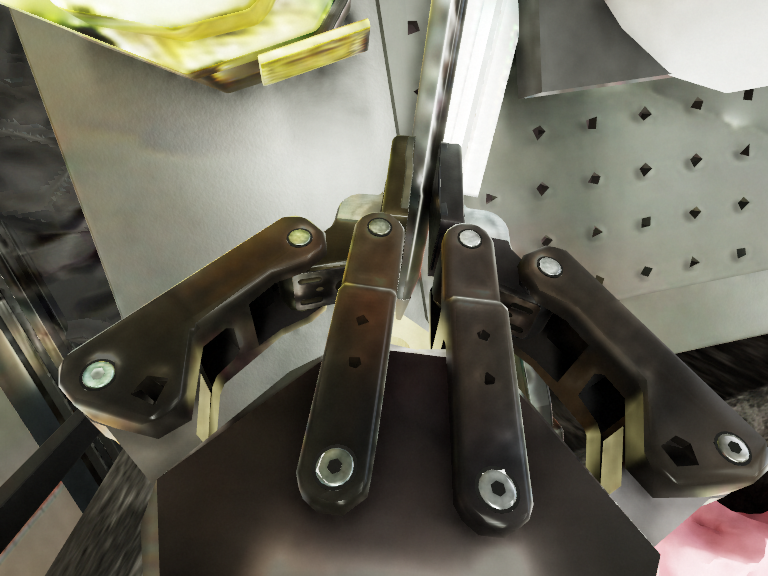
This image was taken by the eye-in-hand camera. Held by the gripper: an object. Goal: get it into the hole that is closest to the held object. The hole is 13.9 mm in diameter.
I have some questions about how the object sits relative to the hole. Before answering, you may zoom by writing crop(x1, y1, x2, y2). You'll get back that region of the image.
crop(270, 200, 480, 410)
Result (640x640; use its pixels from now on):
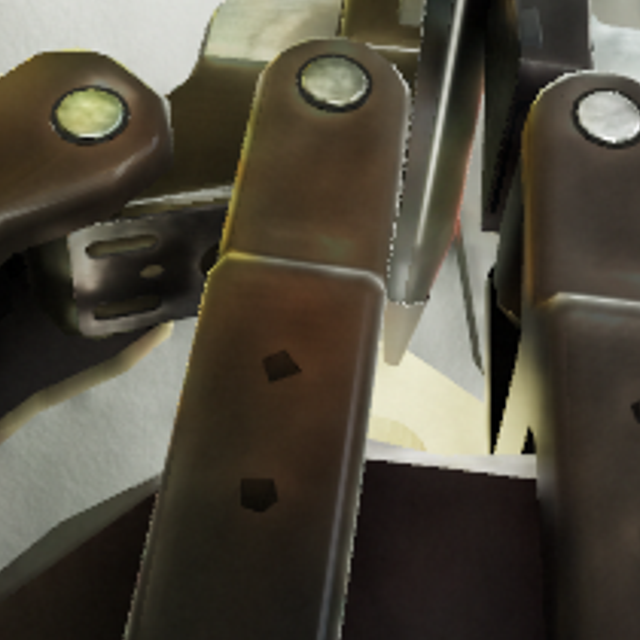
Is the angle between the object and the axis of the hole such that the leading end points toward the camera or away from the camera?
Toward
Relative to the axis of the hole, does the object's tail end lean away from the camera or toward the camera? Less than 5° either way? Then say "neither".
Away
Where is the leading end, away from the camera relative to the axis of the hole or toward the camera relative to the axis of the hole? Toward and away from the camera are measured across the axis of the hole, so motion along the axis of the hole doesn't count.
Away
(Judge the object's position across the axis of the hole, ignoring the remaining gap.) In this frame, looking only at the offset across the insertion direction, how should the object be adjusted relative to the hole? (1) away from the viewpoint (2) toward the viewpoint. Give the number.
2
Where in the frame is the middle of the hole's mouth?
[373, 453]
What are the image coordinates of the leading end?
[392, 361]
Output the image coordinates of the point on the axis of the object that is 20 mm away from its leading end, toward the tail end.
[415, 215]
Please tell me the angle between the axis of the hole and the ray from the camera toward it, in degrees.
44
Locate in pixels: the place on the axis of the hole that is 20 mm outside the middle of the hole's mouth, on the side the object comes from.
[390, 337]
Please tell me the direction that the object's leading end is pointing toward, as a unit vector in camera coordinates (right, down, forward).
[-0.12, 0.88, 0.46]
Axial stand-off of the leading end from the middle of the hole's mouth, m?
0.014 m
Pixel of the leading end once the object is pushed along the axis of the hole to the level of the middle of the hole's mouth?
[380, 442]
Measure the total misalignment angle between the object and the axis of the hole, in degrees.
11
